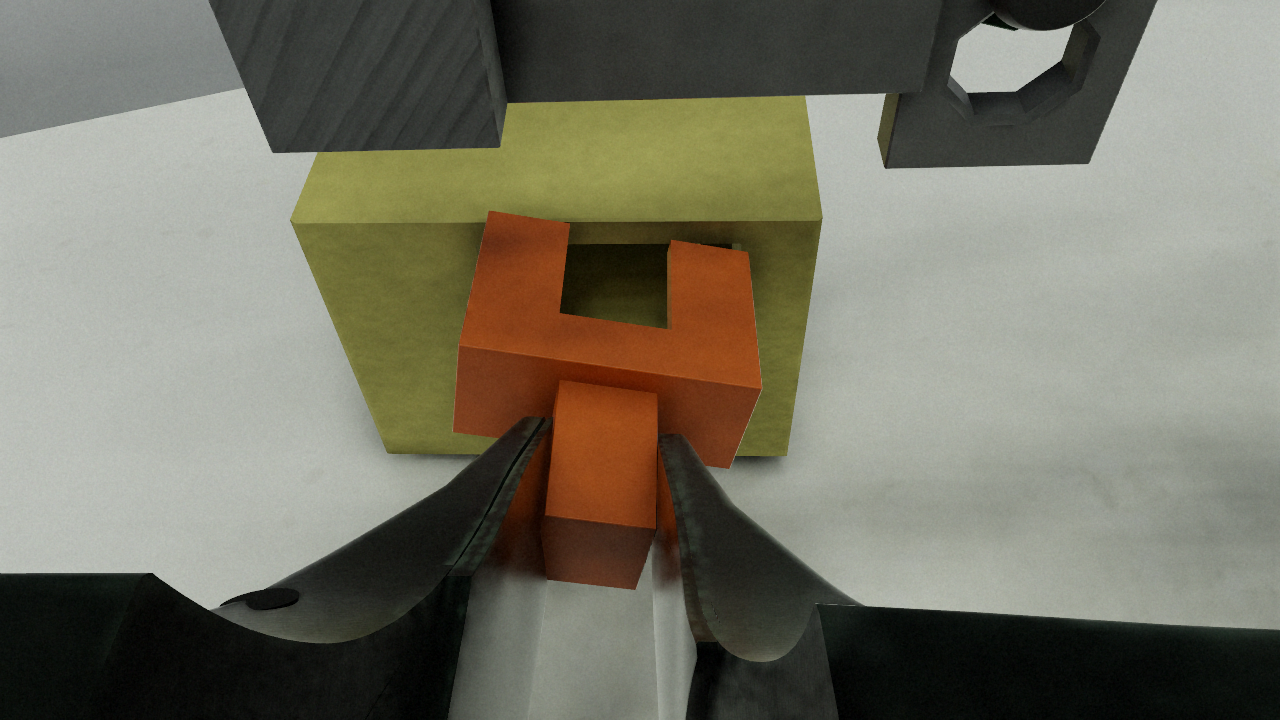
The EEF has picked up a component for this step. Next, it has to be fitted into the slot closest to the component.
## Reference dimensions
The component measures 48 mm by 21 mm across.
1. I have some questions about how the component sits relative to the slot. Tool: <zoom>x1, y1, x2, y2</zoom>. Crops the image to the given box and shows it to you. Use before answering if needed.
<zoom>310, 30, 900, 620</zoom>
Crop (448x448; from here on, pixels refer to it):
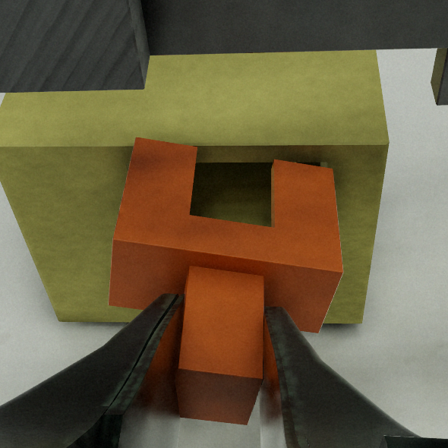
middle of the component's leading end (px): x=228, y=185
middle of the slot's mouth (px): x=228, y=196
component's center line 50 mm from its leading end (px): x=219, y=345
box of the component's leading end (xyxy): [129, 136, 333, 229]
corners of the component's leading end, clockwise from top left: x=135, y=136, x=333, y=167, x=312, y=229, x=129, y=202
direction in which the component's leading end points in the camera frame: [0.02, -0.70, 0.71]
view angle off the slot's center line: 45 degrees
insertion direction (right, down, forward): [0.03, -0.76, 0.65]
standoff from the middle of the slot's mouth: 6 mm
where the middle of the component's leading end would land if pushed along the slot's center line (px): x=230, y=169
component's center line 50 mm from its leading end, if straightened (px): x=216, y=357

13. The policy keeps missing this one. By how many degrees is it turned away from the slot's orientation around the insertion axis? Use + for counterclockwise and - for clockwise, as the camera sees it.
-12°

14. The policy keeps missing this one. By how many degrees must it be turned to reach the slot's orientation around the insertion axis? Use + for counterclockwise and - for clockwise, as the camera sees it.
12°

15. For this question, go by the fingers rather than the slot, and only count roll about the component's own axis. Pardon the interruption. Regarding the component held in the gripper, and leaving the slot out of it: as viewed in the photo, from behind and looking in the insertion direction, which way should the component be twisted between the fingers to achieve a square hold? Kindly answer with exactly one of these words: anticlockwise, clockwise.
anticlockwise

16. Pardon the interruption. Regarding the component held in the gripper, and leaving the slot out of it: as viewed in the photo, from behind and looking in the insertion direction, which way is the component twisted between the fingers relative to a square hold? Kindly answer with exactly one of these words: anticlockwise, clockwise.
clockwise

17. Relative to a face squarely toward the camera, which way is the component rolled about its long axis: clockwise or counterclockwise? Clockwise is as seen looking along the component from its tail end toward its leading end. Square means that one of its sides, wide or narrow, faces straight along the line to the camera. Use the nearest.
clockwise

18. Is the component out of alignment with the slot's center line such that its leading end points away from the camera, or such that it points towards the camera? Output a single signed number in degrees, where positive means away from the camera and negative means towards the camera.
5

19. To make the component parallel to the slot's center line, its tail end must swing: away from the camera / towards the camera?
away

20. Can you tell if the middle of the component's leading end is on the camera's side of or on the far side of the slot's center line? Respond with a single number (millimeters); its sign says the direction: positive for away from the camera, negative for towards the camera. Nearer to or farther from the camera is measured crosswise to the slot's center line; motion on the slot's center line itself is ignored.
-10
